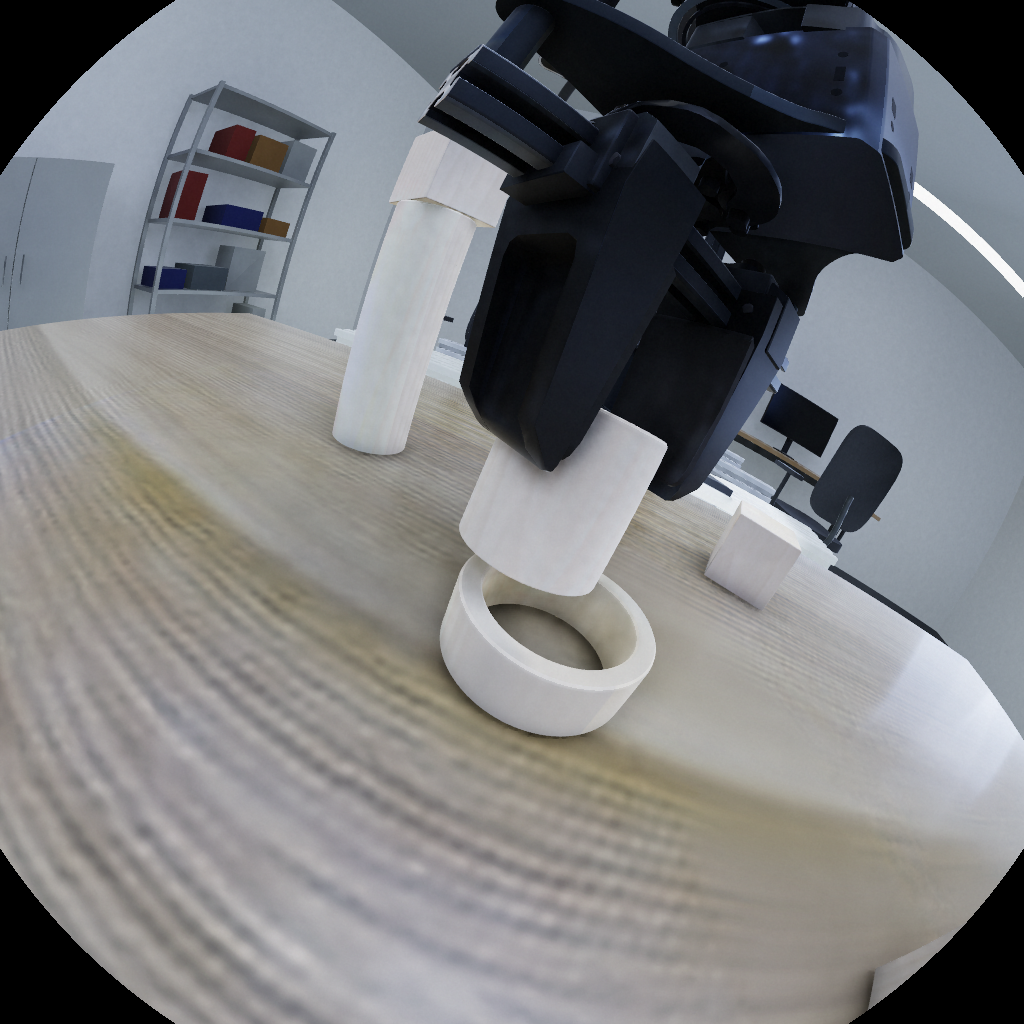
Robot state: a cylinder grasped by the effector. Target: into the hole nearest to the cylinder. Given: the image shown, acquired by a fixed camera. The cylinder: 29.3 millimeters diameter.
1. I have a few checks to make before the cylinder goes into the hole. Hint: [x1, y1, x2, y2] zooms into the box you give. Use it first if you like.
[310, 300, 760, 750]
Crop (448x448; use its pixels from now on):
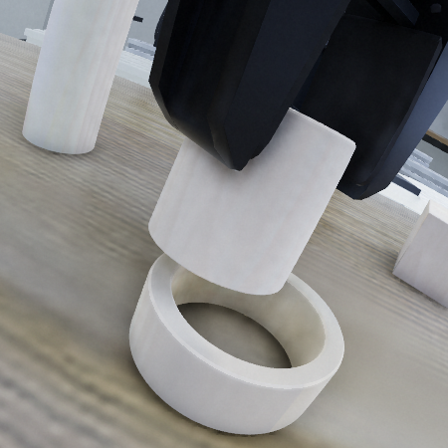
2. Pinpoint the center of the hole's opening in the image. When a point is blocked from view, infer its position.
(252, 303)
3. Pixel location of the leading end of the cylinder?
(217, 251)
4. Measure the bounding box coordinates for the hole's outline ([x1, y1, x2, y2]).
[172, 253, 326, 366]
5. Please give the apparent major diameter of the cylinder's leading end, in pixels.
148
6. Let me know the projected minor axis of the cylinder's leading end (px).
52
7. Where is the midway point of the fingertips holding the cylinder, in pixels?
(269, 164)
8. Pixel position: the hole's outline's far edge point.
(266, 266)
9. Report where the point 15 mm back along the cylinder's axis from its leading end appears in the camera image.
(249, 184)
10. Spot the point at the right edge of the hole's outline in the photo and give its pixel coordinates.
(326, 337)
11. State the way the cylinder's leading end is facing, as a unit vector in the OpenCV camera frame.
[-0.40, 0.87, 0.28]
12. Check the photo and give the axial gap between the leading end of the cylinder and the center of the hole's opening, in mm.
4.8
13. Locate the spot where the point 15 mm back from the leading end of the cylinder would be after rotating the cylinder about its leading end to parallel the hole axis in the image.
(246, 186)
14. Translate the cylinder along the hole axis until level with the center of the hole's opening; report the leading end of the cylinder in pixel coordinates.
(208, 270)
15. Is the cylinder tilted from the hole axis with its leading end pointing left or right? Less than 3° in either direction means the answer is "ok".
ok
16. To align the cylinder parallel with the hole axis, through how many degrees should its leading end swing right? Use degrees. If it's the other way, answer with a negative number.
1
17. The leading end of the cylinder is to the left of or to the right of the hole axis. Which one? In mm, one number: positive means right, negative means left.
-10.7
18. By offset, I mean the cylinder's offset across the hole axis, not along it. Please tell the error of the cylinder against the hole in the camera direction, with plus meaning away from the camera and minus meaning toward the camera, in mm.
+3.8 mm
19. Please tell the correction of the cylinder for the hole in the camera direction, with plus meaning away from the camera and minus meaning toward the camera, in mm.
-3.8 mm
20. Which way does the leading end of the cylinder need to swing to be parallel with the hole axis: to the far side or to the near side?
Far side
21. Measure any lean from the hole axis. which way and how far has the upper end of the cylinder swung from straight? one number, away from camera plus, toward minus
+8°
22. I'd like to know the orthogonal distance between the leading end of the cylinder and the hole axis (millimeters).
11.4
